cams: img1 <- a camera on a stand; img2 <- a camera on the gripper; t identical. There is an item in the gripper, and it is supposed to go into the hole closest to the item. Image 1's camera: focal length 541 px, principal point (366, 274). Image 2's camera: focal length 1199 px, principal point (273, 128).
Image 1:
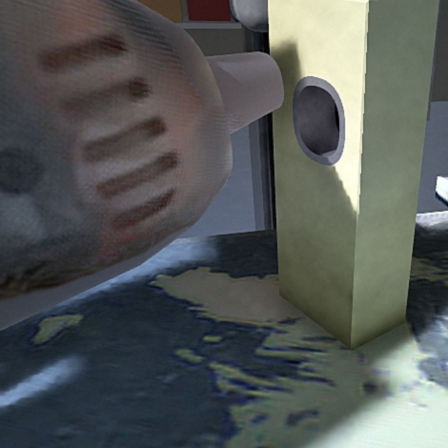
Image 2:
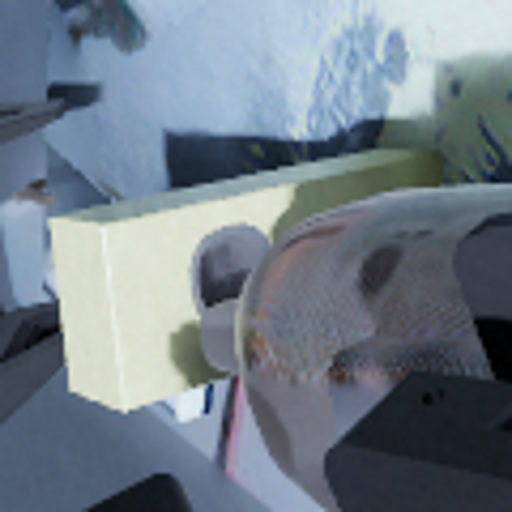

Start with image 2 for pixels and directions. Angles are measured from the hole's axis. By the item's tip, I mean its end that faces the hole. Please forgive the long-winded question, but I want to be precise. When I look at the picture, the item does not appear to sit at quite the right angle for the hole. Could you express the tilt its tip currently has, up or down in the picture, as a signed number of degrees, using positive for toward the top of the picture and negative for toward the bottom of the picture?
-7°
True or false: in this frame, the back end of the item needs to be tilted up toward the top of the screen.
False
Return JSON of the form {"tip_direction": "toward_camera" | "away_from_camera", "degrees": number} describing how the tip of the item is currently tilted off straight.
{"tip_direction": "toward_camera", "degrees": 4}
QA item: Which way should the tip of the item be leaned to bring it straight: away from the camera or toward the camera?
The tip should be leaned 4° away from the camera.
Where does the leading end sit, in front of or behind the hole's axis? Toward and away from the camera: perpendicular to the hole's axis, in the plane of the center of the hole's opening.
in front
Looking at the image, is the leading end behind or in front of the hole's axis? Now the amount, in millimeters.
6.0 mm in front
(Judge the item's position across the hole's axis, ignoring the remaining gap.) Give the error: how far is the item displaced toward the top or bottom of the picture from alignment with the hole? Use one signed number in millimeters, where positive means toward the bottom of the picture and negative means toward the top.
+14.3 mm
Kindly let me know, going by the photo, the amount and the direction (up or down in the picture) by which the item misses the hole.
Down, 14.3 mm
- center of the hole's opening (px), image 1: (317, 121)
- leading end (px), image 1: (265, 80)
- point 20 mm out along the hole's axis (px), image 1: (262, 132)
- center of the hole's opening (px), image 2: (233, 275)
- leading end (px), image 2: (226, 334)
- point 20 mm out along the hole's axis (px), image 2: (281, 284)
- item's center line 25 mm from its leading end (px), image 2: (298, 338)
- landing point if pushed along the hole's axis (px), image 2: (201, 327)
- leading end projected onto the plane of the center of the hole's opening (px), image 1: (296, 76)
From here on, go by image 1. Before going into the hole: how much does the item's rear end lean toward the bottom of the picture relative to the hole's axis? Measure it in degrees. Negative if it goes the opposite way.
8
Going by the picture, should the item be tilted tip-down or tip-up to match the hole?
tip-down
